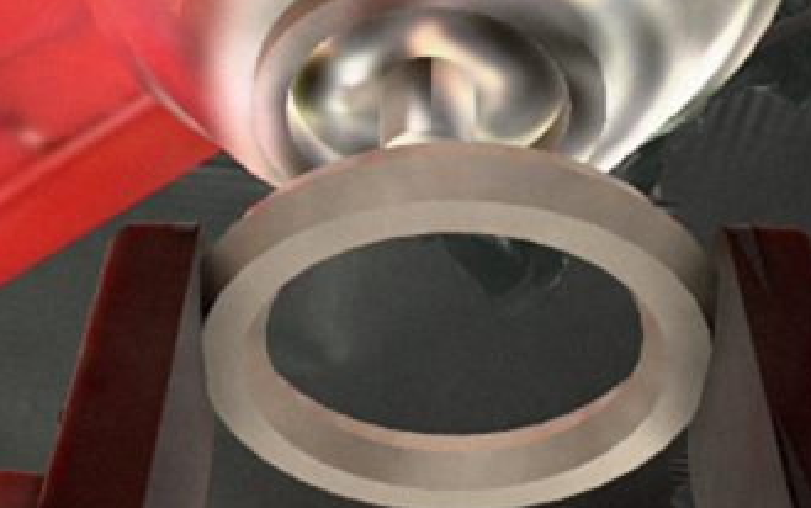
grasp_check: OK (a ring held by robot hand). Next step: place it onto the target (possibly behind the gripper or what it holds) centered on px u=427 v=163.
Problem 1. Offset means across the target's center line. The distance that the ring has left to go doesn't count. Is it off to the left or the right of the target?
right
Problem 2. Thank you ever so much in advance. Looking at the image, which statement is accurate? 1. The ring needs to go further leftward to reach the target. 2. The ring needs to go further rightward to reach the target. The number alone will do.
1
